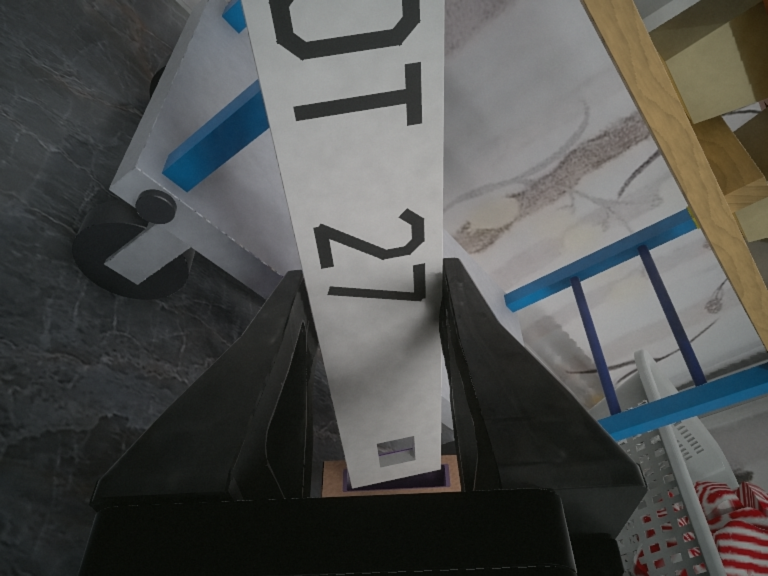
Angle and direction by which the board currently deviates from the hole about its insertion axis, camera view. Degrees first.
10° counterclockwise

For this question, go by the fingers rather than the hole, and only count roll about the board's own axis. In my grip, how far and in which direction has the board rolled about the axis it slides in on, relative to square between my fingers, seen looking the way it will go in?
10° counterclockwise

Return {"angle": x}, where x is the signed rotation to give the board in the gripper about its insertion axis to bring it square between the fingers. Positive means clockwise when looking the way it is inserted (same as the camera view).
{"angle": 10}
